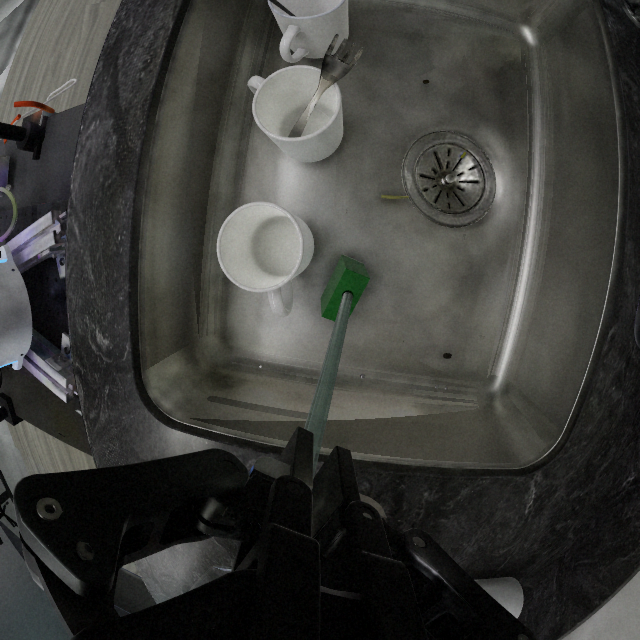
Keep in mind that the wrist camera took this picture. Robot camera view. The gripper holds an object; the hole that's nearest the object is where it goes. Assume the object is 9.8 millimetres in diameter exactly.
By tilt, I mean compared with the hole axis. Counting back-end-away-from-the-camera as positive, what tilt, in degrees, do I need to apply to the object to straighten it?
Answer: 5.1 degrees
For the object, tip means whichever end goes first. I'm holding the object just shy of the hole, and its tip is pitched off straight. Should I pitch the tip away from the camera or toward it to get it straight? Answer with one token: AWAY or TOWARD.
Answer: TOWARD
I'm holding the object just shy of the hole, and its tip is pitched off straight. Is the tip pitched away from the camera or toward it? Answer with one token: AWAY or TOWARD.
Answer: AWAY
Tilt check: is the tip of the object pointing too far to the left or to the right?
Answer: right
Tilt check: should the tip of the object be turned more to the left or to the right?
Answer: left
